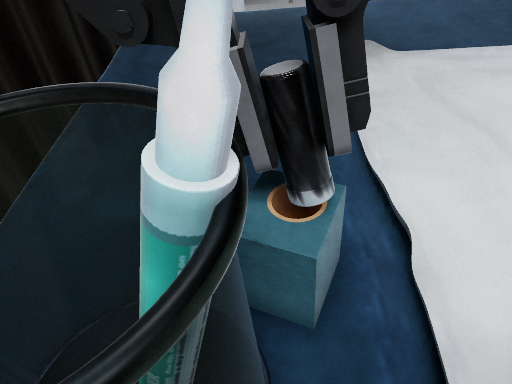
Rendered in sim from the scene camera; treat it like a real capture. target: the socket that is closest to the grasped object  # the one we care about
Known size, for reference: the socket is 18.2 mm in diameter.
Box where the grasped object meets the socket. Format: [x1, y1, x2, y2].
[210, 20, 460, 270]
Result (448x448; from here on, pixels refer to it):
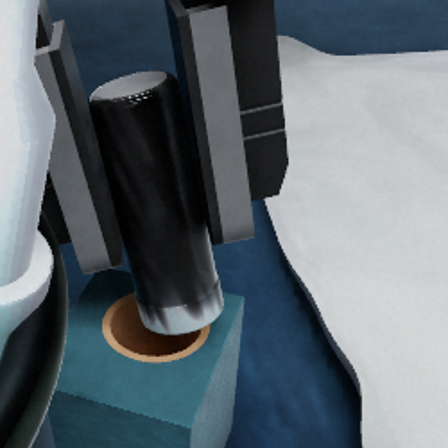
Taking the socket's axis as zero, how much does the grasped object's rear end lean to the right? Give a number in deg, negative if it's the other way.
-11
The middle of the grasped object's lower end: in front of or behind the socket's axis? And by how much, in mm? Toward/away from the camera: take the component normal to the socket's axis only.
1.3 mm in front
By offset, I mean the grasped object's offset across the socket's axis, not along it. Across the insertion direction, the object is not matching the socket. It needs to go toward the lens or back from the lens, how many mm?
Back from the lens, 1.3 mm.
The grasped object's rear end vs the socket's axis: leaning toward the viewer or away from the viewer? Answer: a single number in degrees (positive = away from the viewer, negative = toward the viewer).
8
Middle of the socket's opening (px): (155, 323)
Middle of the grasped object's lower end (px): (181, 310)
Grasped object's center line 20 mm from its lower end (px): (161, 219)
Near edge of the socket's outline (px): (154, 356)
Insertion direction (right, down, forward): [0.08, 0.75, 0.66]
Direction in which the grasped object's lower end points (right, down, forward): [0.26, 0.82, 0.51]
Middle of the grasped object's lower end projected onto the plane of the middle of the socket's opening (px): (181, 328)
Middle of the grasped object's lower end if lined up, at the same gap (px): (155, 306)
